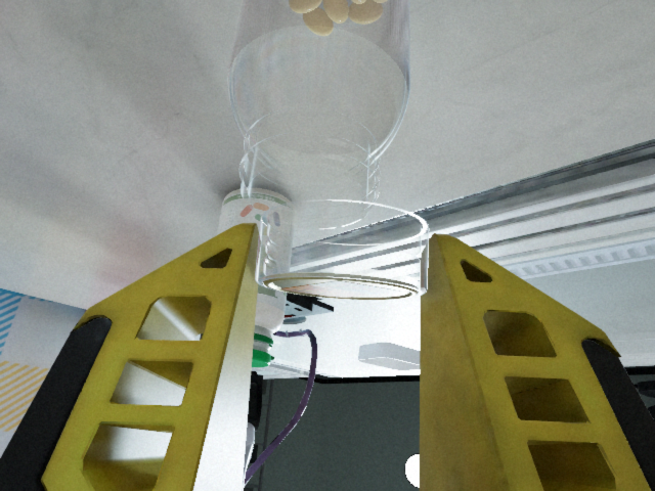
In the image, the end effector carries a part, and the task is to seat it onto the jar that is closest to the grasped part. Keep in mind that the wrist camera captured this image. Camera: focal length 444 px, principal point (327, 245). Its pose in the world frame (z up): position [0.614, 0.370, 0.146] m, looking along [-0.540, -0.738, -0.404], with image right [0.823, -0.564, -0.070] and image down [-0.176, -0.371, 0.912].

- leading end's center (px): (344, 226)
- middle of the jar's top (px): (307, 200)
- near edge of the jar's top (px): (307, 161)
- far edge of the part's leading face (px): (339, 244)
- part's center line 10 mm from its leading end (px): (341, 268)
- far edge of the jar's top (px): (307, 229)
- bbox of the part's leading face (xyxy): [260, 198, 428, 245]
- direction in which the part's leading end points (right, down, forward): [0.07, -0.97, 0.22]
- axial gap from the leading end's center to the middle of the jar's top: 0.79 cm
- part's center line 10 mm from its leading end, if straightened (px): (341, 265)
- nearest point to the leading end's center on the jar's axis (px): (304, 228)
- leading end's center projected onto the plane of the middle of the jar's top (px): (345, 197)
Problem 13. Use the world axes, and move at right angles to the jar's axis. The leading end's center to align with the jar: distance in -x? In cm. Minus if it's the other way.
0.93
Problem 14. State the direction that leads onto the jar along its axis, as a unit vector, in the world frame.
[0.00, 0.00, -1.00]
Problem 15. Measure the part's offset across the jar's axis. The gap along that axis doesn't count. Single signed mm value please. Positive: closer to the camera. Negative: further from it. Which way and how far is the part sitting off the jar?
3.2
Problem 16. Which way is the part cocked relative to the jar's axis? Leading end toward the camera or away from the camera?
toward
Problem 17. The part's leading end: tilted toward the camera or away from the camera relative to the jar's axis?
toward
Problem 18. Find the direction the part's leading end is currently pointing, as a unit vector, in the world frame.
[0.11, 0.16, -0.98]
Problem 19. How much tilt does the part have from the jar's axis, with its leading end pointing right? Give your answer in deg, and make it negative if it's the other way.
-1
